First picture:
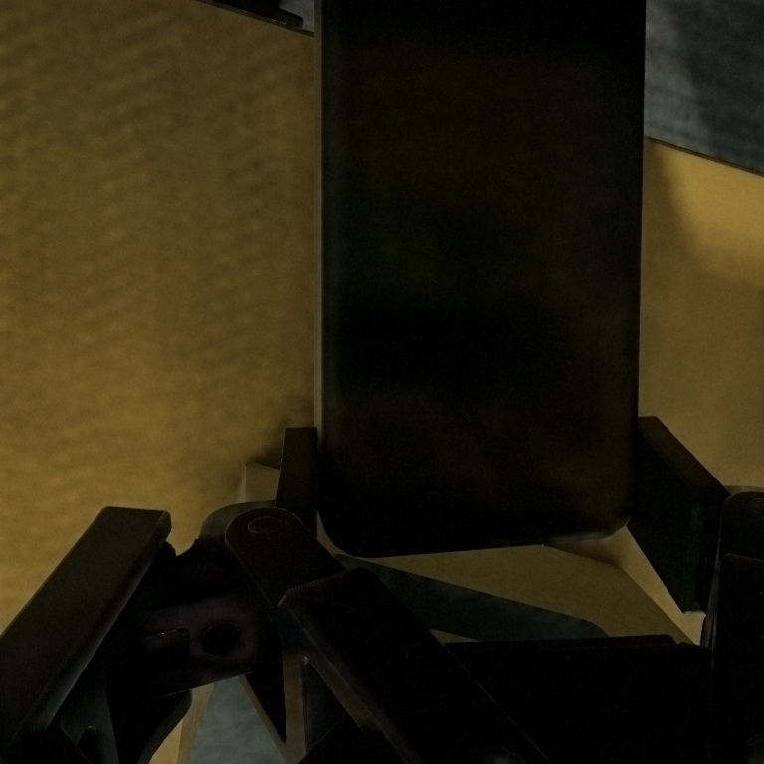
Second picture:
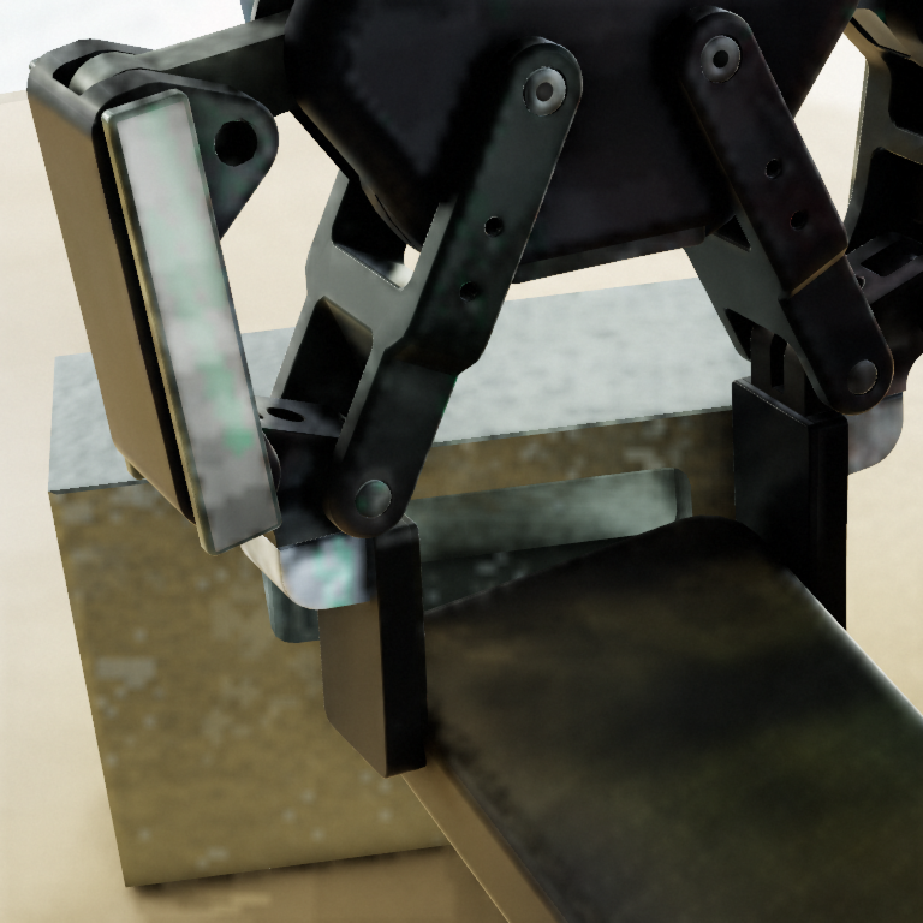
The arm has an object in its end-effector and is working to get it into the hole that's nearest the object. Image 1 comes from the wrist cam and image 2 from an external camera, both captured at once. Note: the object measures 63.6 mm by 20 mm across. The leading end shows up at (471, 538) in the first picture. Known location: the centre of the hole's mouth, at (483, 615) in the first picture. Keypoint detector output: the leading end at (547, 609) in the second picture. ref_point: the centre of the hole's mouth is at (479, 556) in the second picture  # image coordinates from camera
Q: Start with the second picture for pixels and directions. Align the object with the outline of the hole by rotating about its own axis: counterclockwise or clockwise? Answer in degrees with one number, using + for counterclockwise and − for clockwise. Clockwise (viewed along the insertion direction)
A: +1

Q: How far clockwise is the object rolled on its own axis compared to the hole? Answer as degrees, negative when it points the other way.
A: +1

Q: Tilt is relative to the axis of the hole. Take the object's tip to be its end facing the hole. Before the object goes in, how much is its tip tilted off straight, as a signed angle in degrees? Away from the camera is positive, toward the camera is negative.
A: -7°

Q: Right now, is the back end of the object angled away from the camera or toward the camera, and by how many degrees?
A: Away from the camera, 7 degrees

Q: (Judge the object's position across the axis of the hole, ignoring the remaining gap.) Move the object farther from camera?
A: No

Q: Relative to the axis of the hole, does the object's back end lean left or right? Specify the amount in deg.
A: Right, 19 deg
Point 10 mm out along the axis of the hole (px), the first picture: (500, 573)
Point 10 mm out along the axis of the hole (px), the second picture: (486, 592)
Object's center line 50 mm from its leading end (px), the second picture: (716, 815)
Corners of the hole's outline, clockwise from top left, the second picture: (253, 519), (691, 464), (697, 591), (271, 646)
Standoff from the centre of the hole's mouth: 15.3 mm
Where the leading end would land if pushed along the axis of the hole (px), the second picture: (534, 553)
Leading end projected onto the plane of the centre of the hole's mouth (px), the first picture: (445, 603)

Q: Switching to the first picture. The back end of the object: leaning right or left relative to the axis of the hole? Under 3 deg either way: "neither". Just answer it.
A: Left
